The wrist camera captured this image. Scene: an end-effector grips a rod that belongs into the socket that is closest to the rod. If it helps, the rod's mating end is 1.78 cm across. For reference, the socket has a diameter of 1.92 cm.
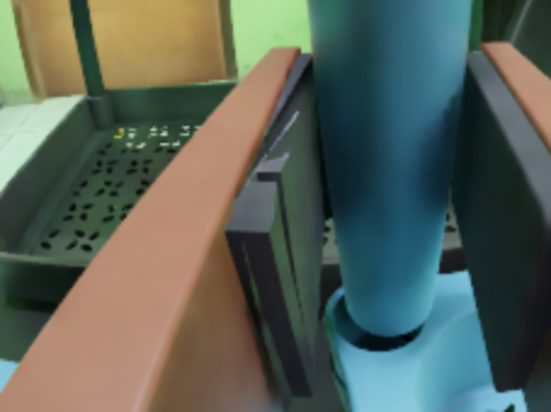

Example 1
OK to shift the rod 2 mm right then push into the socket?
No. That move goes the wrong way. Swing the rod's back end 7.7 deg to the far side, pivoting on its bottom. Move the rod 2 mm left. Then slide it straight in.
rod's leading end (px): [389, 302]
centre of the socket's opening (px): [379, 314]
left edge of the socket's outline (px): [332, 313]
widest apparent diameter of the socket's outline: 92 px
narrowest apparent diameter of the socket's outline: 69 px
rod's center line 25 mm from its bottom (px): [389, 224]
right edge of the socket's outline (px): [425, 313]
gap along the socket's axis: 4 mm
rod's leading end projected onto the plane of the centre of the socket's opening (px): [389, 312]
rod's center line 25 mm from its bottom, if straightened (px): [390, 210]
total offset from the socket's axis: 2 mm
